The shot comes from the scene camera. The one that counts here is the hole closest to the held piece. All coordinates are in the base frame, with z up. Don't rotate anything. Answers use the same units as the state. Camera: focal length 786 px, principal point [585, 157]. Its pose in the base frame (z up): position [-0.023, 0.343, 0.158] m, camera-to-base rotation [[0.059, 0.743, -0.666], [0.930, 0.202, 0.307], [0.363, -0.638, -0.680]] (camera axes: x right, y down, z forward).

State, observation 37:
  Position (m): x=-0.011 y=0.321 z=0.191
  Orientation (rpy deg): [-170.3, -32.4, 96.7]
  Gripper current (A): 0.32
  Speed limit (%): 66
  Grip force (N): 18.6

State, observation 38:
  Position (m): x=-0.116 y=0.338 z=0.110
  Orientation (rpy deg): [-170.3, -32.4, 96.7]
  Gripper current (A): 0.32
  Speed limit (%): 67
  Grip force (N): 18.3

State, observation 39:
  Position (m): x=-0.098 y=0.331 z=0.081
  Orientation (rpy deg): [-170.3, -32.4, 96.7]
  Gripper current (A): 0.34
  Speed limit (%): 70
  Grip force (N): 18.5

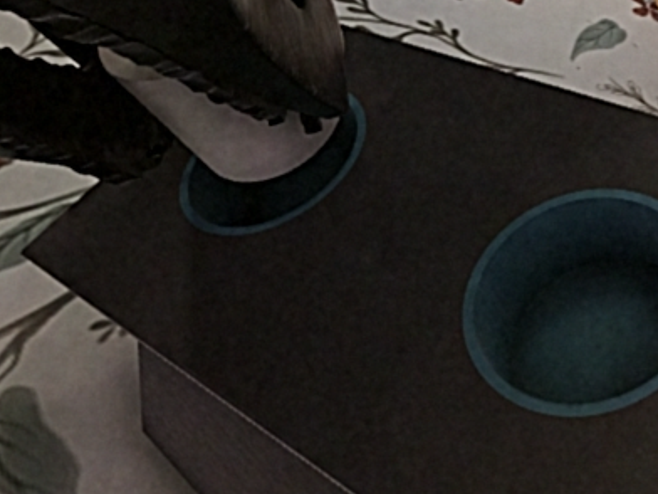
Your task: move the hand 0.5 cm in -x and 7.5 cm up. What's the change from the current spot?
x=-0.005 y=0.000 z=0.075
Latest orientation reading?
[-170.3, -32.4, 96.7]
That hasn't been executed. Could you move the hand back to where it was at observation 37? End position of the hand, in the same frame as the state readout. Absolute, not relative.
x=-0.011 y=0.321 z=0.191
